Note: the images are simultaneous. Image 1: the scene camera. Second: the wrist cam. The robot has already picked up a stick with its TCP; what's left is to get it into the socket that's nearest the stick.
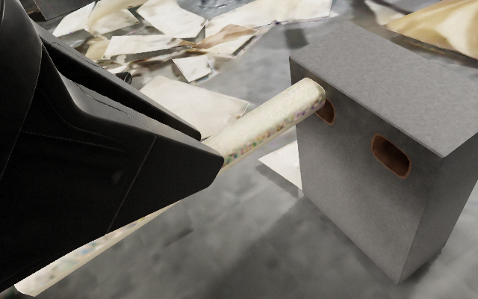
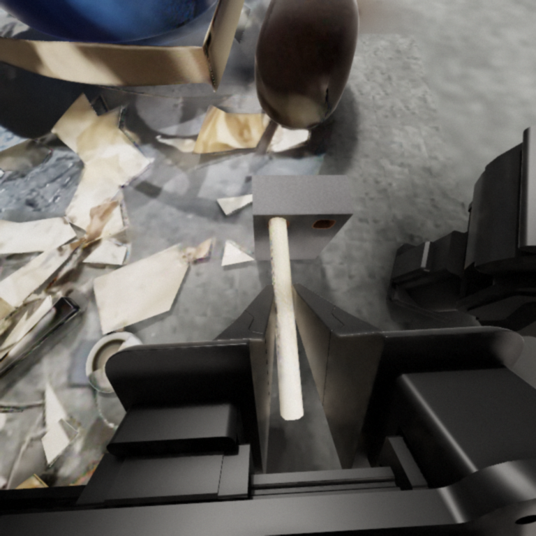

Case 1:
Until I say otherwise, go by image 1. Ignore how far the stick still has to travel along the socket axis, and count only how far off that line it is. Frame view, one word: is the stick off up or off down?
up

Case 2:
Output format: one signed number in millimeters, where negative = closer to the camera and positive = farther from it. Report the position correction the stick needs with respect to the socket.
4
